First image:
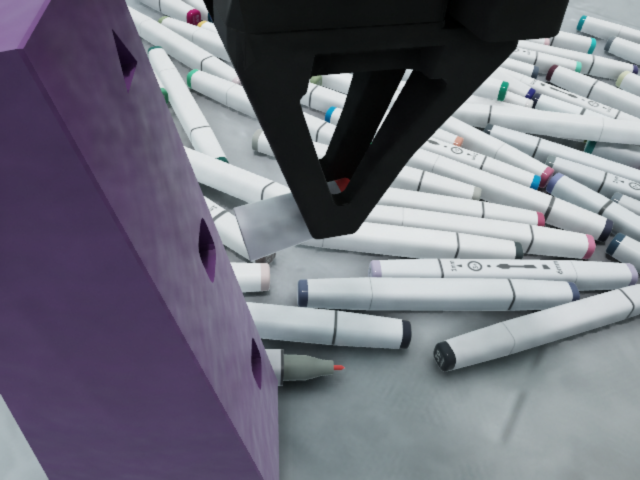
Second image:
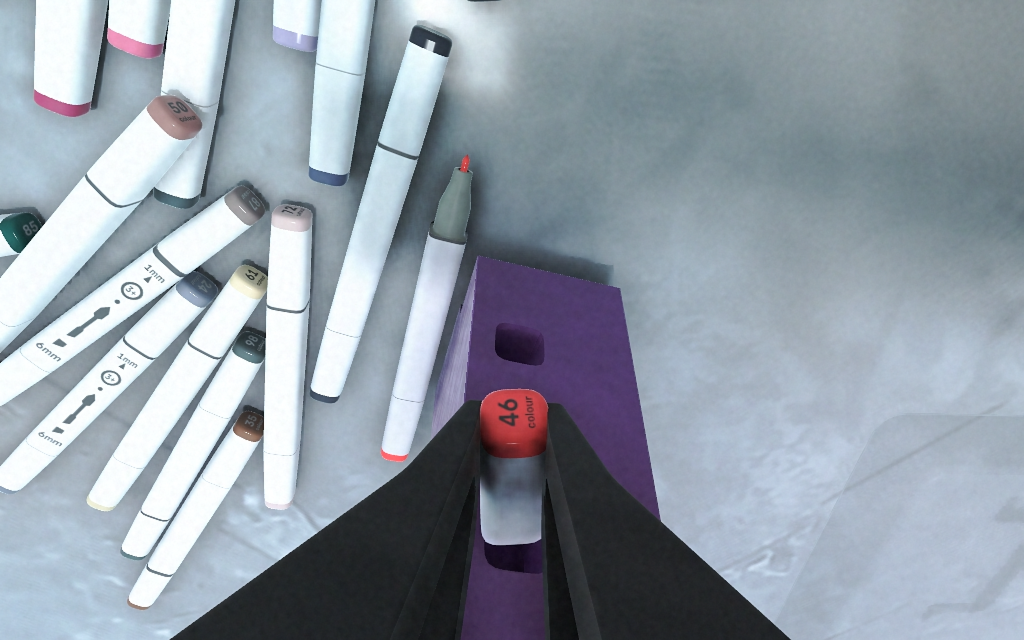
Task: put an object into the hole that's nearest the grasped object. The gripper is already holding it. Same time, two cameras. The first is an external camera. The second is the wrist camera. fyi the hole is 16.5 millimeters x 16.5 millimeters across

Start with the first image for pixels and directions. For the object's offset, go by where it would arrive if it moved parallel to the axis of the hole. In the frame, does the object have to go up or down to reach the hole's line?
It has to go down in the frame.

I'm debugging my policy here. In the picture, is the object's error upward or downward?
Upward

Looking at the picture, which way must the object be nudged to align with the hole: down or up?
Down

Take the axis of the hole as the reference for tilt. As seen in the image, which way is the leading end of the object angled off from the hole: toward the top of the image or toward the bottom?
bottom

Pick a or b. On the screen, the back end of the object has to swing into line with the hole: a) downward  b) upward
a

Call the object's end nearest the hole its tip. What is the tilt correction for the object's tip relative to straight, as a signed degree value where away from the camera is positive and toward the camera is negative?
+12°

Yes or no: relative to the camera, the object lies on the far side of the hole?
Yes

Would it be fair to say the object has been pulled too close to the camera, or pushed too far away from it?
pushed
